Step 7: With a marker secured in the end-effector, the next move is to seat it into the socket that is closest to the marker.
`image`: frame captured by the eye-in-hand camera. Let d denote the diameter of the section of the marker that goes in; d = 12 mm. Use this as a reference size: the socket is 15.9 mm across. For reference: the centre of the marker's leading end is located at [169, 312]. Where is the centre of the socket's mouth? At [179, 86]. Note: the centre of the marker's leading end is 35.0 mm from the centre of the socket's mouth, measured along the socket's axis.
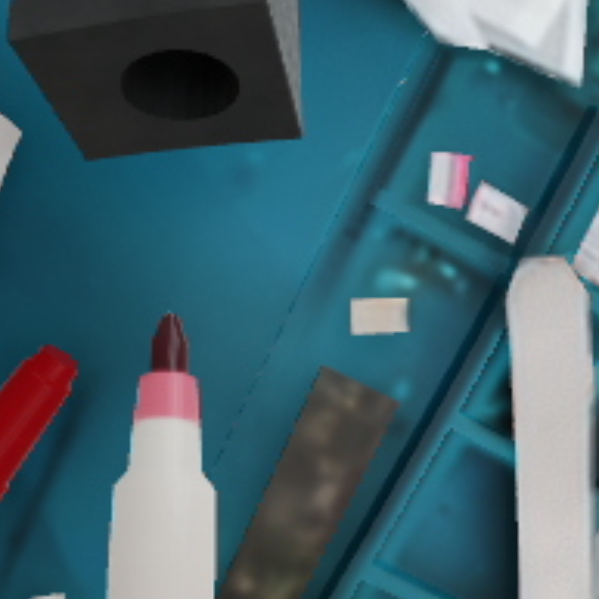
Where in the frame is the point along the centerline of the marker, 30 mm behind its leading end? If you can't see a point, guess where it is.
[161, 561]
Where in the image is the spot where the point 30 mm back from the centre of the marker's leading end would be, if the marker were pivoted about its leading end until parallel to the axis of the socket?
[160, 558]
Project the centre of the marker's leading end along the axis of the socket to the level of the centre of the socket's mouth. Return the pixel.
[178, 85]
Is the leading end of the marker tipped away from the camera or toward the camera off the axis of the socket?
toward
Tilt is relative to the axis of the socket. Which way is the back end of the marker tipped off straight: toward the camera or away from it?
The back end is tipped away from the camera.
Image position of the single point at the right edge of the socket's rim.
[240, 89]
